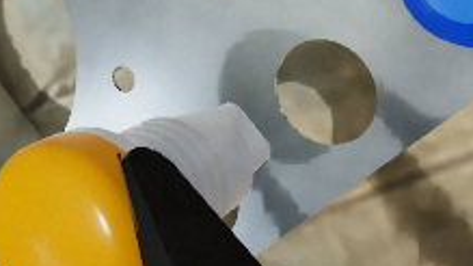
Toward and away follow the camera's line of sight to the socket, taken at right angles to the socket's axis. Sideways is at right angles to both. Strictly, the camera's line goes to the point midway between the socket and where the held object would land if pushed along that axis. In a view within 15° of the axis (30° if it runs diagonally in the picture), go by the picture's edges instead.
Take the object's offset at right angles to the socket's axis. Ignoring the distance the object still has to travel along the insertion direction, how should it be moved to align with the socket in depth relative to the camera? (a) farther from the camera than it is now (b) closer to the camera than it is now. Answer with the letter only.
b
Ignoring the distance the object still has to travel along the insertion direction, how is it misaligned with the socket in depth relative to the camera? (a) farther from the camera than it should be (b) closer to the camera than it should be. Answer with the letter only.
a
